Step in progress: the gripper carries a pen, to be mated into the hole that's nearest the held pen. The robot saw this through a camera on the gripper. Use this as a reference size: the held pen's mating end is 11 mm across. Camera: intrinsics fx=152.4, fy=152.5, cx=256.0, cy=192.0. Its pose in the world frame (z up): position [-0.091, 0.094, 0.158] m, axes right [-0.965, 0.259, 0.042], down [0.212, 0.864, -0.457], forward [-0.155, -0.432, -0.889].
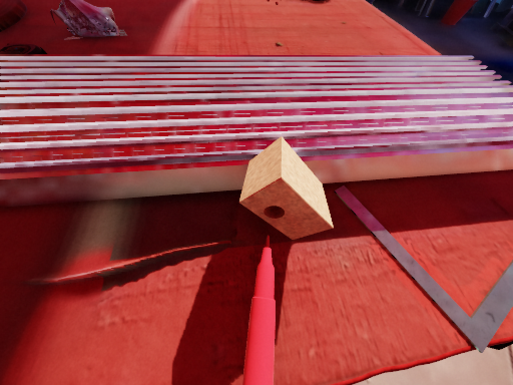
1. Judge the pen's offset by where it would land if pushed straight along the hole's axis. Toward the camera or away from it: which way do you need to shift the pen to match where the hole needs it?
Away
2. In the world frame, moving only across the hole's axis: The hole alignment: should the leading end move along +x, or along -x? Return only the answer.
-x
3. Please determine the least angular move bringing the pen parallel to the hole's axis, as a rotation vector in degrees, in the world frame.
[5, -2, 0]
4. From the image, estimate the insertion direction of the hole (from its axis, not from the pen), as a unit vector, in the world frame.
[-0.37, -0.89, -0.28]
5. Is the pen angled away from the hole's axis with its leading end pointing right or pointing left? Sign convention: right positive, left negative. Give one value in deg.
0
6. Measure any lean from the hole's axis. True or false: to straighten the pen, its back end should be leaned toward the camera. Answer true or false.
true
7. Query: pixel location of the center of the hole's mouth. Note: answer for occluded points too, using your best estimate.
[274, 212]
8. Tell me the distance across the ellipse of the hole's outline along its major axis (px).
21
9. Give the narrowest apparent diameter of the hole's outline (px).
13
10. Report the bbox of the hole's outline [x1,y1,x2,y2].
[263, 205, 284, 218]
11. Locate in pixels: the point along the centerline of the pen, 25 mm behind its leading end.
[264, 283]
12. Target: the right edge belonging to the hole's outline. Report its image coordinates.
[284, 213]
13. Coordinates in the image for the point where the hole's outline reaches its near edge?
[274, 205]
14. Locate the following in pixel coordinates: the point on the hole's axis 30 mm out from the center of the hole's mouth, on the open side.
[272, 253]
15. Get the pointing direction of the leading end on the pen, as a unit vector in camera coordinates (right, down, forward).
[0.11, -0.78, 0.62]
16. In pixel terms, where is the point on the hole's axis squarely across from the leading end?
[272, 241]
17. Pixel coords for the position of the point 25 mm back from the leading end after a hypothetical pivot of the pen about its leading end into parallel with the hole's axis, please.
[264, 282]
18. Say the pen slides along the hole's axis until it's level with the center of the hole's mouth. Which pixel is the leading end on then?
[270, 205]
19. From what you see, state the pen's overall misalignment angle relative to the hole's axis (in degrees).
5
